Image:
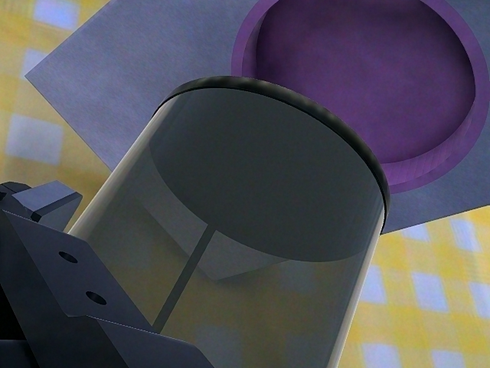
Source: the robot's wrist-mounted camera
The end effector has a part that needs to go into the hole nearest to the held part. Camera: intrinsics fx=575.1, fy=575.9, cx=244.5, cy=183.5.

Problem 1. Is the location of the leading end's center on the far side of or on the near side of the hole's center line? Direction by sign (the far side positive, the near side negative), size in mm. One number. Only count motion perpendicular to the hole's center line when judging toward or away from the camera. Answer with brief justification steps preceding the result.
Leading end at [265, 175], hole at [350, 95]
Gap along the axis ≈ 42.0 mm
Pushed straight in, it lands at [303, 107]
Its miss has a component of 32.3 px to the far side
Scale that way ≈ 2.25 px/mm
Offset = 32.3 / 2.25 = 14.4 mm
Final answer: +14.4
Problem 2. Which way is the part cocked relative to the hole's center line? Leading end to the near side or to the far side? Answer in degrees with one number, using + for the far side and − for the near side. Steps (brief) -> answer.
If it were straight, the part would be seen about 44° from end-on
It's seen about 54° from end-on
Its tail end leans 54 - 44 = 10° to the far side, so its leading end points to the near side
Final answer: -10
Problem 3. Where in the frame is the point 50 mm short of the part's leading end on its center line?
[199, 304]
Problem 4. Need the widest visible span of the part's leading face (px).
254 px
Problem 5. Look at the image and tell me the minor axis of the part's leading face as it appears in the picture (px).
149 px
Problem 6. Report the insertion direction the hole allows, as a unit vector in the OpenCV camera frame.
[0.37, -0.62, 0.70]
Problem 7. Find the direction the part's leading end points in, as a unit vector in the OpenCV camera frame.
[0.39, -0.73, 0.56]
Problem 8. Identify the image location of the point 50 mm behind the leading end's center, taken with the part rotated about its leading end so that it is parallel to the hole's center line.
[202, 288]
